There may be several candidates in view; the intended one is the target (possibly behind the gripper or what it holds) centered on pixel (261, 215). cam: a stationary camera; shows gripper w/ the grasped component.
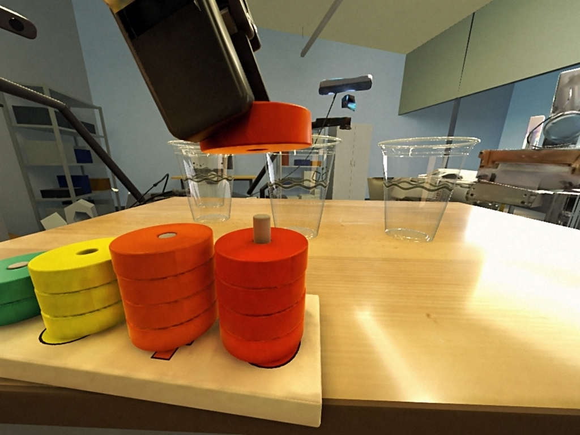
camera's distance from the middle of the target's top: 8.0 cm
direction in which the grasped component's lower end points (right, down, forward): [0.06, 0.97, 0.25]
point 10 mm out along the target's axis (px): (261, 189)
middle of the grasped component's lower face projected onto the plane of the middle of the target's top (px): (259, 217)
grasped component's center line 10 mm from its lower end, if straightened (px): (257, 118)

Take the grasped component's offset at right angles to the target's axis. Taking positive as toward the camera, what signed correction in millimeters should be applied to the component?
-2.6 mm

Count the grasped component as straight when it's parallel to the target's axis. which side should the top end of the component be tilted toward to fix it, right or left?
right

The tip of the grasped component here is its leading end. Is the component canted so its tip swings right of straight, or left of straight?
Right

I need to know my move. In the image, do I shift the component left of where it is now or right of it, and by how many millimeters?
Right of it, 0.7 mm
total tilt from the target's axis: 5 degrees
